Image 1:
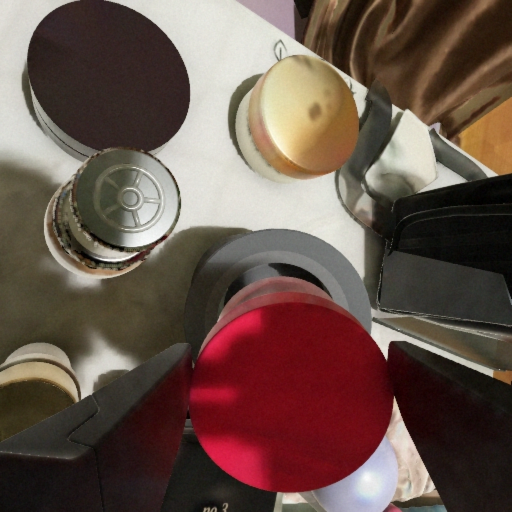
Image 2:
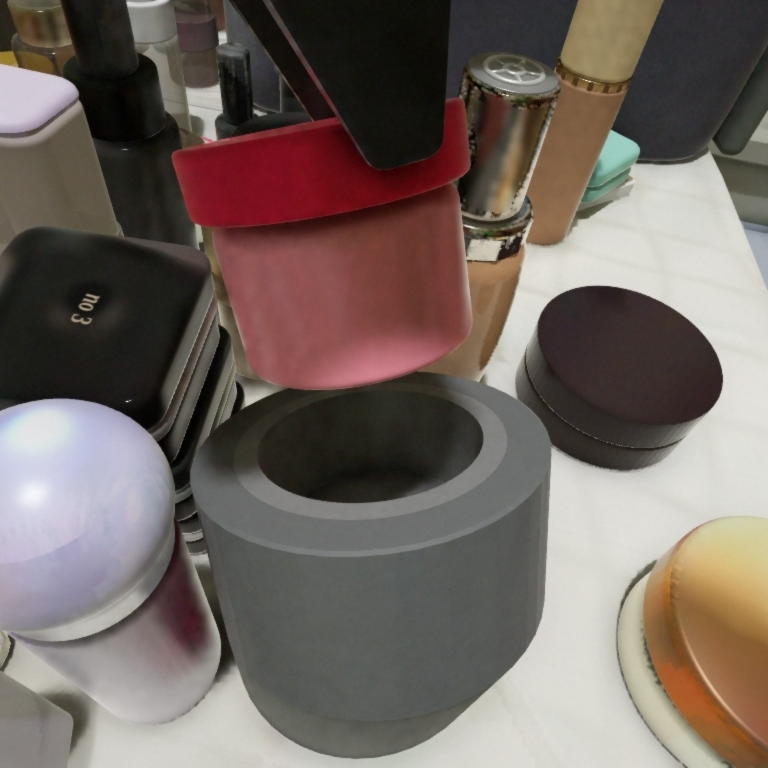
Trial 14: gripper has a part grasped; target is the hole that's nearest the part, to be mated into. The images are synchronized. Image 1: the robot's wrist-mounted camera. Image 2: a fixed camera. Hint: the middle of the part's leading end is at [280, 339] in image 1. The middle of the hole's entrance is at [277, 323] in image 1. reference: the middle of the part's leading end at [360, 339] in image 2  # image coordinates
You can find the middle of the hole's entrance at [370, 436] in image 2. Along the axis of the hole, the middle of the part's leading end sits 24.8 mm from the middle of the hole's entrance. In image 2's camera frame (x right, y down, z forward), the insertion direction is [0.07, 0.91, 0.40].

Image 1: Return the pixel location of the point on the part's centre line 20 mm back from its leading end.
[284, 363]

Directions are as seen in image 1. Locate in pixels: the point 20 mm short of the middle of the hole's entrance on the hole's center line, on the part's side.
[278, 335]

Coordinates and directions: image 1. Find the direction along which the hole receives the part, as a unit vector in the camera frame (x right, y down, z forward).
[0.03, -0.07, 1.00]

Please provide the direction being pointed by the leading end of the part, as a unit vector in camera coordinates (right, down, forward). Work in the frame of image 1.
[0.00, -0.17, 0.99]

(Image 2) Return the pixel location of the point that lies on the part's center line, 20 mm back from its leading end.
[342, 249]

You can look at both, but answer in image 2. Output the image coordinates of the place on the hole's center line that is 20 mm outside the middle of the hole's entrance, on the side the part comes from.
[362, 358]

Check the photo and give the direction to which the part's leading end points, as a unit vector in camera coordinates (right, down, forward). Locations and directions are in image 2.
[0.17, 0.88, 0.44]

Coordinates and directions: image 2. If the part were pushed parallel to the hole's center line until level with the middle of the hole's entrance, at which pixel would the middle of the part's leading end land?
[370, 438]

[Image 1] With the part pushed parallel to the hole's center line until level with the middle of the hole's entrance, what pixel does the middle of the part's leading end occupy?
[278, 323]

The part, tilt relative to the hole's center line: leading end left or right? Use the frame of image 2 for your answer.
Right

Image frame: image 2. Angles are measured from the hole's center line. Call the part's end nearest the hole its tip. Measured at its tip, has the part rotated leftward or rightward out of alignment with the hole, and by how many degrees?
Rightward, 5°

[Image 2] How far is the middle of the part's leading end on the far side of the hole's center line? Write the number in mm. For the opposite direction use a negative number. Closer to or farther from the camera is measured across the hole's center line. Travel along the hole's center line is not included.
-1

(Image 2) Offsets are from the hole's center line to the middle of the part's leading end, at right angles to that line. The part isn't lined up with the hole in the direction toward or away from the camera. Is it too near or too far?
Too near

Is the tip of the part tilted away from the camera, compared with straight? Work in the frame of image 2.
Yes

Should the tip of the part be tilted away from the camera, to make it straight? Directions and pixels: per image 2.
No
